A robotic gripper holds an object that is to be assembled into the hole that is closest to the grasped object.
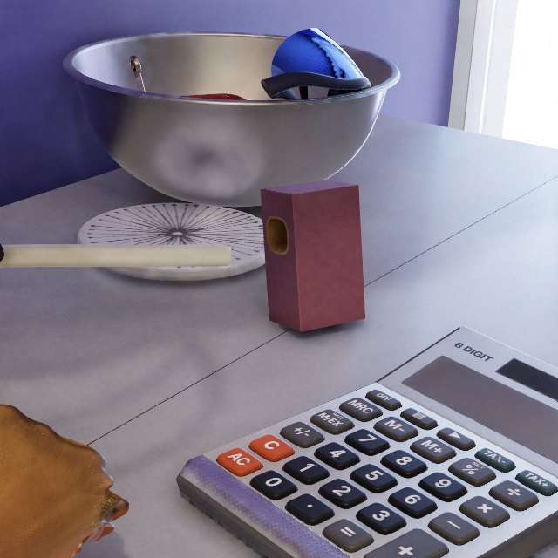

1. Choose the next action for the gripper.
Swing the object's back end 7 degrees down in the image and 2 degrees farther from the camera, pivoting on its leading end. Shift the object 4.9 mm up in the image and 4.1 mm farther from the camera. Then guide it straight in.
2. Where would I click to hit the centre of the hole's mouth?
[277, 235]
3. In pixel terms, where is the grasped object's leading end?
[226, 255]
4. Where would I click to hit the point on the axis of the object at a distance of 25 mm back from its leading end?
[174, 257]
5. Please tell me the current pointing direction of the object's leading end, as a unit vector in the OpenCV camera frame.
[0.86, -0.04, 0.52]
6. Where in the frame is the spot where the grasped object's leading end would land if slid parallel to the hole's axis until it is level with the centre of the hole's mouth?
[283, 245]
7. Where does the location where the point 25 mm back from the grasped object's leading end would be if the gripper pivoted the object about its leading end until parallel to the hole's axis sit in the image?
[173, 264]
